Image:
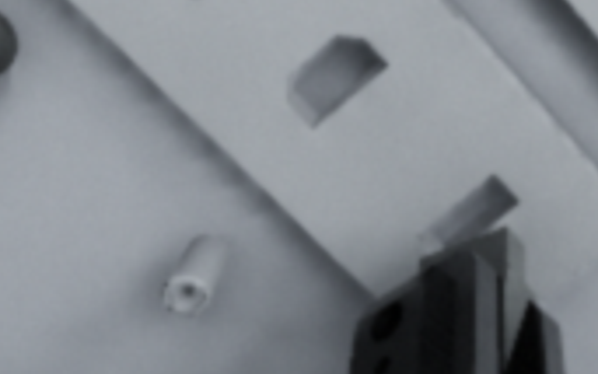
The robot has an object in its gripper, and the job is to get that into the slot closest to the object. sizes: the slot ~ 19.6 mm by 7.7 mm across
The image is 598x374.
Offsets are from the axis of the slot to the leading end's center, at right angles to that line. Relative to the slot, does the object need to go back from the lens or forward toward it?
Forward toward the lens, 1.6 mm.
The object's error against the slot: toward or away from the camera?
Away
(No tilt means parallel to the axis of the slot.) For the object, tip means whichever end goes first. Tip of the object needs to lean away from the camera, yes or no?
Yes
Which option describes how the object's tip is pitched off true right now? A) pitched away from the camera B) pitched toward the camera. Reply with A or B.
B
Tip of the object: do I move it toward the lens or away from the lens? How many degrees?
Away from the lens, 20°
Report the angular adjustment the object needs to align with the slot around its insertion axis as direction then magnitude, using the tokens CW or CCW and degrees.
CCW 10
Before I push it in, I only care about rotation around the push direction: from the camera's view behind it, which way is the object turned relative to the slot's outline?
Clockwise
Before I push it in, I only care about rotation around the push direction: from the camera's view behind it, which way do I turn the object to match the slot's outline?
Counterclockwise
